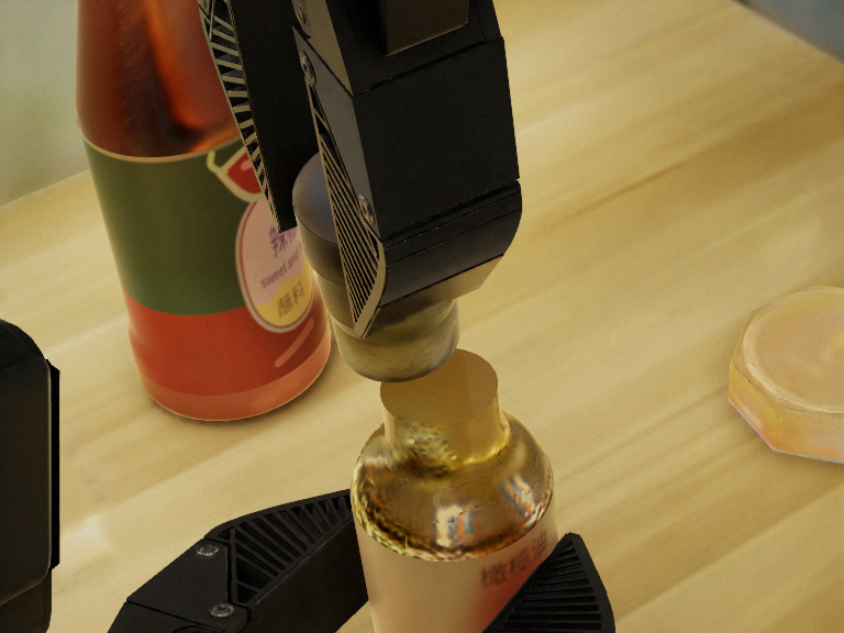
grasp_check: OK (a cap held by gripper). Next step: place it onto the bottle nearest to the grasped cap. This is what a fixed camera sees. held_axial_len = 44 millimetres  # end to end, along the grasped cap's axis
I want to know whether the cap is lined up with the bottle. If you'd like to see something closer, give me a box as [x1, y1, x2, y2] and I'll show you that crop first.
[230, 190, 560, 520]
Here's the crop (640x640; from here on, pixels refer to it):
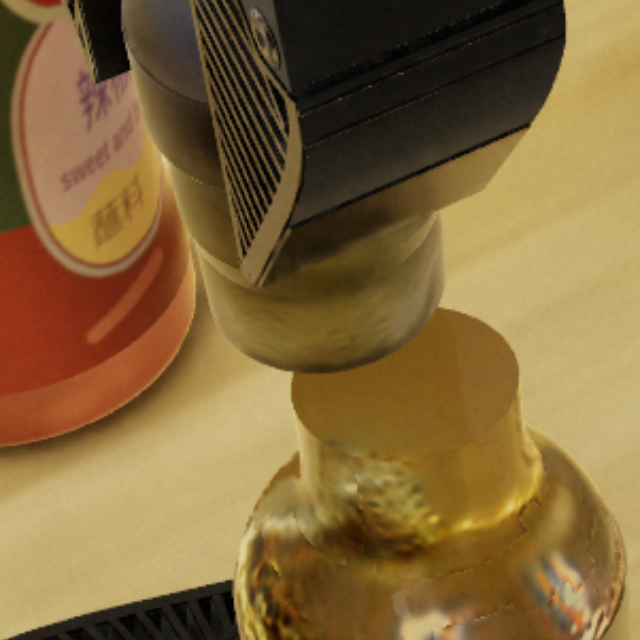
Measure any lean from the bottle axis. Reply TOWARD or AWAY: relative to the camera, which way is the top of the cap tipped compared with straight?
TOWARD
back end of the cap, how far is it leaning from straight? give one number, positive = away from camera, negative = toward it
-8°
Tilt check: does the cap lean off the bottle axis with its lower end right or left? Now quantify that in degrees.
right, 1°
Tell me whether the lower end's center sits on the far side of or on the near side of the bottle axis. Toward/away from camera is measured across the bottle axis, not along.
far side
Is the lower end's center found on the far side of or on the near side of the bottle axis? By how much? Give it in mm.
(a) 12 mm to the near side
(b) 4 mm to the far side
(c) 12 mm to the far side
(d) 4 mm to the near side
c
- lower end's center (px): (327, 282)
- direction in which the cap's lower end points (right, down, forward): [0.11, 0.67, 0.73]
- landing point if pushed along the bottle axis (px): (332, 317)
